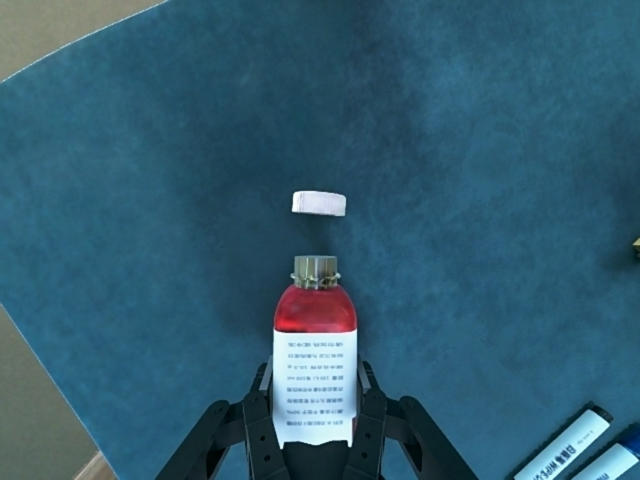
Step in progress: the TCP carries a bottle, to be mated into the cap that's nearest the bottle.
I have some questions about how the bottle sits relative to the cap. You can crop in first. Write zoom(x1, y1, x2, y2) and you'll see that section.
zoom(240, 200, 470, 430)
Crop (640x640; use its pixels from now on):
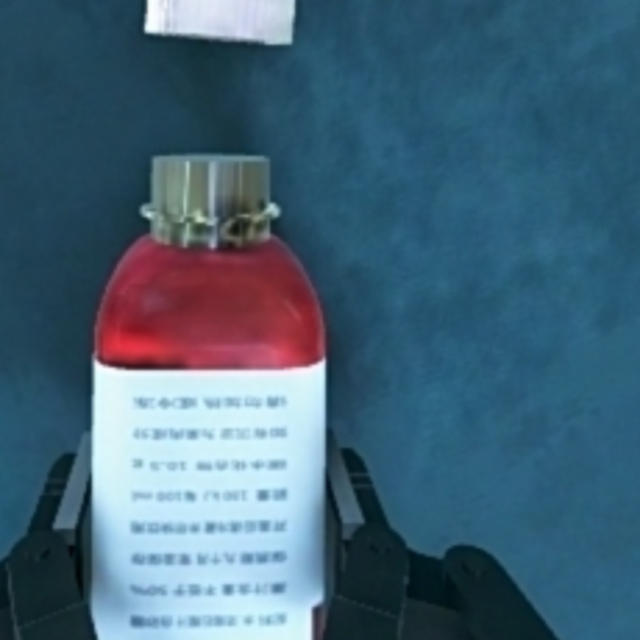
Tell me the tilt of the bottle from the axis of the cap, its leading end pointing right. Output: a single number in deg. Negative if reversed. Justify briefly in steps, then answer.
Leading end at (210, 157)
50 mm back along its center line: (209, 336)
If it were straight, that would be at (197, 327)
The difference has a component of 12.2 px right
At about 3.5 px/mm, that's 12.2 / 3.5 = 3.5 mm
Its rear end leans asin(3.5 / 50) = 4° that way, so its leading end points left
Final answer: -4
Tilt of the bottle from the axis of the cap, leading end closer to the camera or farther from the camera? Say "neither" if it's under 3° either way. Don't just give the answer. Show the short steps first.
Leading end at (210, 157)
50 mm back along its center line: (209, 336)
If it were straight, that would be at (197, 327)
The difference has a component of 9.5 px closer to the camera
At about 1.65 px/mm, that's 9.5 / 1.65 = 5.8 mm
Its rear end leans asin(5.8 / 50) = 7° that way, so its leading end points farther from the camera
Final answer: Farther
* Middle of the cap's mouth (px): (218, 38)
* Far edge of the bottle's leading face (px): (211, 154)
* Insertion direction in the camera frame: [0.08, -0.99, -0.10]
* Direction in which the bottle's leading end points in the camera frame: [0.01, -1.00, 0.02]
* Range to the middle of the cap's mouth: 16.1 cm
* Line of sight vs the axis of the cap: 88°
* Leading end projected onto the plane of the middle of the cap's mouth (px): (220, 38)
